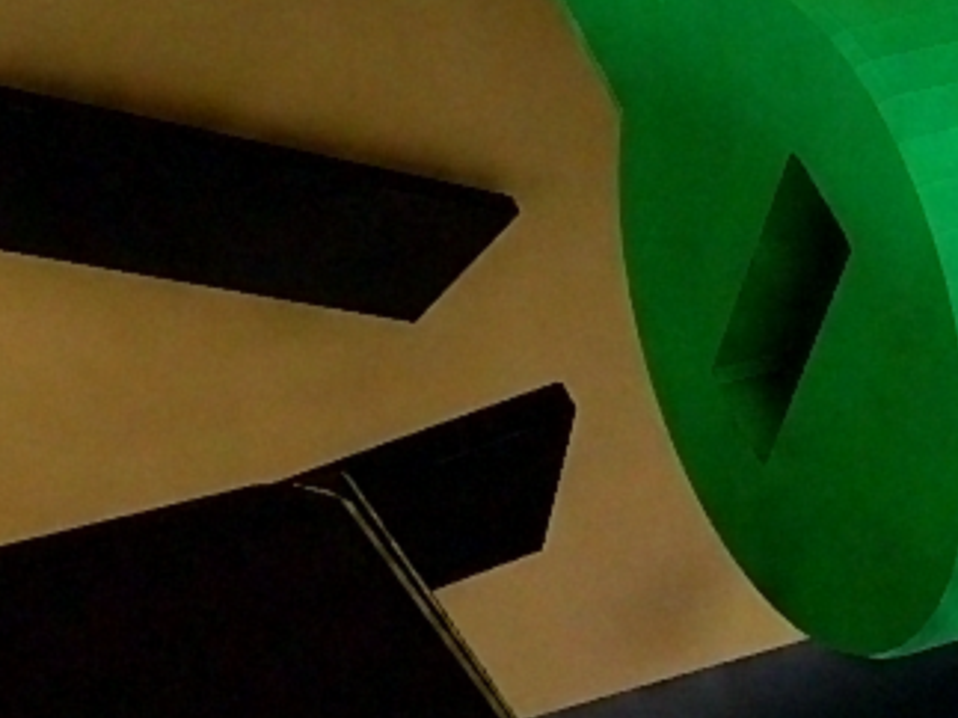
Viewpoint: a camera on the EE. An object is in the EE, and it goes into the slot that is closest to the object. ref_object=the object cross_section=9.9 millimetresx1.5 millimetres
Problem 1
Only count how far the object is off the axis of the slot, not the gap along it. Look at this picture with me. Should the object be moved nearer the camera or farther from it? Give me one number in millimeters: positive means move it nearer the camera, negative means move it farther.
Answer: +10.3 mm
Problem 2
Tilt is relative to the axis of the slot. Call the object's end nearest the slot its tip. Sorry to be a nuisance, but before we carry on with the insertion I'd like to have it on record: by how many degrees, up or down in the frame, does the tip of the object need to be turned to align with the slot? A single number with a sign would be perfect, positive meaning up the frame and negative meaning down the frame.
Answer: -5.4°
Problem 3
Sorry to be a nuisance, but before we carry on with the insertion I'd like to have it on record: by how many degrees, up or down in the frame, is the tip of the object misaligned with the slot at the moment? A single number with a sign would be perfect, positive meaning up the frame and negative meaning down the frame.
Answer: +5.4°
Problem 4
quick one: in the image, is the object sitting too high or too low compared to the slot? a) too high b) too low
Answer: b
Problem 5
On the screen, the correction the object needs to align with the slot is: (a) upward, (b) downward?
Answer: (a) upward
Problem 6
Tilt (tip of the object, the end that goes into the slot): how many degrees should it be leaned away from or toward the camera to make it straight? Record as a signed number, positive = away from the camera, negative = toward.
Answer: 2.6°
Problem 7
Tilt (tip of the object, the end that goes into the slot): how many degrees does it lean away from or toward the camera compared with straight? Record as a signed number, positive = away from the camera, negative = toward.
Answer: -2.6°
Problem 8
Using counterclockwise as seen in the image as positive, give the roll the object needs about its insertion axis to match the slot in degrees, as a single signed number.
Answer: 2.2
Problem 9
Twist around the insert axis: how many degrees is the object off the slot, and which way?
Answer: 2.2°, clockwise
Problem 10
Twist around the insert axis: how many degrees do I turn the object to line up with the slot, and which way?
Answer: 2.2°, counterclockwise
